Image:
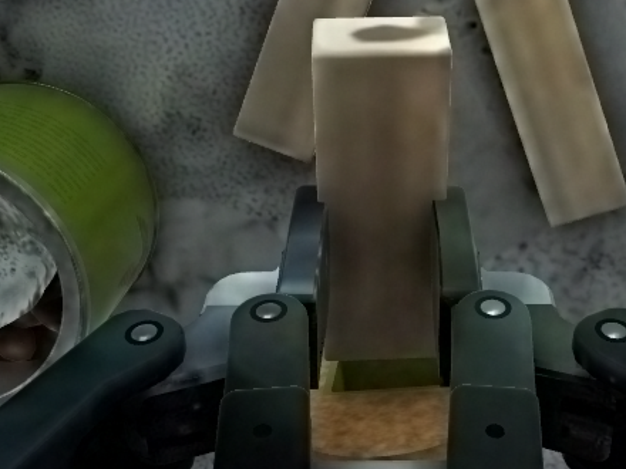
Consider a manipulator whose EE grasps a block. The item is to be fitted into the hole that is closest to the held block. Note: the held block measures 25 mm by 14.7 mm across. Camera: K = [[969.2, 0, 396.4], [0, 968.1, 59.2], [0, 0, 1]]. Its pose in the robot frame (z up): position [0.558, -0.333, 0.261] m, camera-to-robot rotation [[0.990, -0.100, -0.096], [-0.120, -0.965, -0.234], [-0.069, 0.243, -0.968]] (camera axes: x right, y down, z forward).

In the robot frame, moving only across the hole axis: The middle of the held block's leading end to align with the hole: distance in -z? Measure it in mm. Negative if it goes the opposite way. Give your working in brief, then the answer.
Move right ≈ 0.8 mm, along [0.99, 0.00, -0.15]
Move away from the camera ≈ 10.1 mm, along [-0.15, 0.00, -0.99]
z: 0.8 × -0.15 + 10.1 × -0.99 = -10.1 mm
Answer: +10.1

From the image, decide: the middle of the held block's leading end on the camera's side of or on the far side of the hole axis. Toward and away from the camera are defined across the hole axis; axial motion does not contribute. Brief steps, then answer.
Leading end at (381, 335), hole at (389, 369)
Gap along the axis ≈ 14.7 mm
Pushed straight in, it lands at (389, 394)
Its miss has a component of 24.3 px towards the camera
Scale that way ≈ 2.41 px/mm
Offset = 24.3 / 2.41 = 10.1 mm
Answer: camera's side

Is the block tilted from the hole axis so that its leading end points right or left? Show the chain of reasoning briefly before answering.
Leading end at (381, 335)
50 mm back along its center line: (380, 149)
If it were straight, that would be at (351, 120)
The difference has a component of 24.5 px right
At about 4.95 px/mm, that's 24.5 / 4.95 = 4.9 mm
Its tail end leans asin(4.9 / 50) = 6° that way, so its leading end points left
Answer: left

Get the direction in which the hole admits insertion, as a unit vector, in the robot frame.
[0.00, -1.00, 0.00]

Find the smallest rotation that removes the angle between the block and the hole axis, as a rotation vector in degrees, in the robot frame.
[-15, 0, 8]

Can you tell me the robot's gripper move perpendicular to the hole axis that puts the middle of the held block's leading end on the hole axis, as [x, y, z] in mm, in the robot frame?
[-0.7, 0.0, -10.1]

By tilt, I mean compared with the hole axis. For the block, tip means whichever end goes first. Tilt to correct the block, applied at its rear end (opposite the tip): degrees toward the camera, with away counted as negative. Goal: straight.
-16°

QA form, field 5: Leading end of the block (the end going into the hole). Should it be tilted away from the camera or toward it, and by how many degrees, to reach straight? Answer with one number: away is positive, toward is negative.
-16°

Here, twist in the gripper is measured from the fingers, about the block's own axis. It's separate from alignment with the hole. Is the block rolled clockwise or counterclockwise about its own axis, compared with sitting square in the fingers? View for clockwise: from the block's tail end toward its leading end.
counterclockwise

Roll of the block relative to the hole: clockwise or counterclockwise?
counterclockwise

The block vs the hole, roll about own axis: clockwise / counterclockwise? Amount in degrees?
6° counterclockwise

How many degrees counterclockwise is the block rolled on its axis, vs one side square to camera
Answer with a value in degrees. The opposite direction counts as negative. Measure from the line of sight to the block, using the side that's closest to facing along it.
+2
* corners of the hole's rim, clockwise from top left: (339, 355), (444, 348), (443, 384), (330, 392)
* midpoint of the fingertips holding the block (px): (382, 226)
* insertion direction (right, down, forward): [0.12, 0.96, 0.23]
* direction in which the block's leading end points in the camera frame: [-0.01, 0.87, 0.49]
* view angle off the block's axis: 45°
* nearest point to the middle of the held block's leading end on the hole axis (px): (381, 313)
